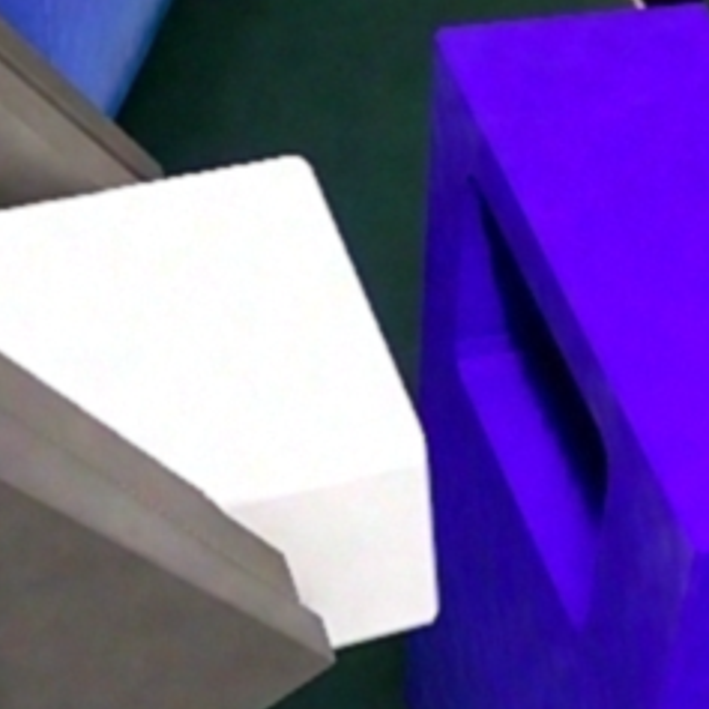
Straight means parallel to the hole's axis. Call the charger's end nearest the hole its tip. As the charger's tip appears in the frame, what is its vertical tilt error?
Tip tilted up
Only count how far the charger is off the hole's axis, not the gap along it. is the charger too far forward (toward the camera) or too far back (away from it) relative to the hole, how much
too far forward, 3 mm
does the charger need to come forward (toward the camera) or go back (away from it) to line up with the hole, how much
back, 3 mm
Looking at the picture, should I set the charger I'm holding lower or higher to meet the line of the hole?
lower
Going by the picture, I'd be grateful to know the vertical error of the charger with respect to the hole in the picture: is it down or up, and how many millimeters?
Up, 4 mm
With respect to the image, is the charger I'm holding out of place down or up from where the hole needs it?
up
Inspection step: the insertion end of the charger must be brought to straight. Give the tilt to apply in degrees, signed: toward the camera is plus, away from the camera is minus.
-4°
